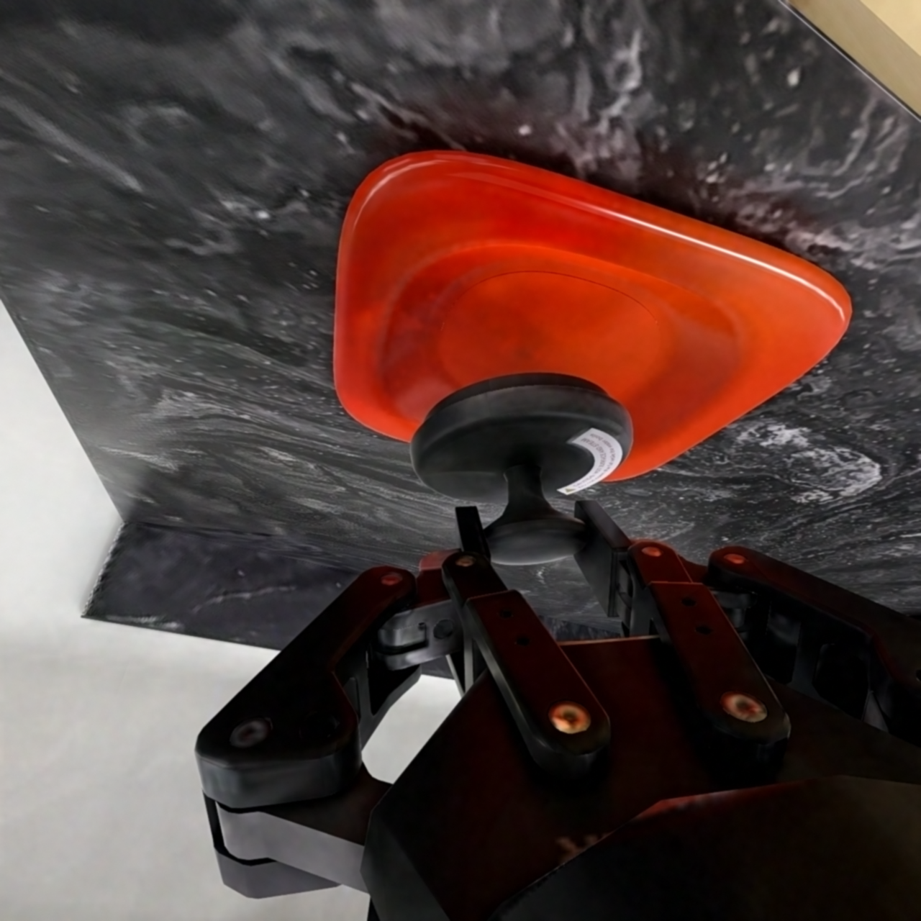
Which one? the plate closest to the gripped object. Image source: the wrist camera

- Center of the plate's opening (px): (540, 386)
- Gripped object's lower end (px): (516, 427)
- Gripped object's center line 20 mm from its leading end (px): (523, 479)
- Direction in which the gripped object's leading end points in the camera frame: [-0.07, -0.90, 0.42]
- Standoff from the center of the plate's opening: 17.6 mm
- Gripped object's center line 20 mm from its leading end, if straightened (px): (511, 479)
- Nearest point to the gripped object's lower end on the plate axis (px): (536, 428)
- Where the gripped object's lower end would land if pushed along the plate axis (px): (521, 385)

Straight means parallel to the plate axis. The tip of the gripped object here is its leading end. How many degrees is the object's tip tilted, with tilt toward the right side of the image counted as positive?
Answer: -12°

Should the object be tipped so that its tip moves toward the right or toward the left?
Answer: Its tip should move toward the right.
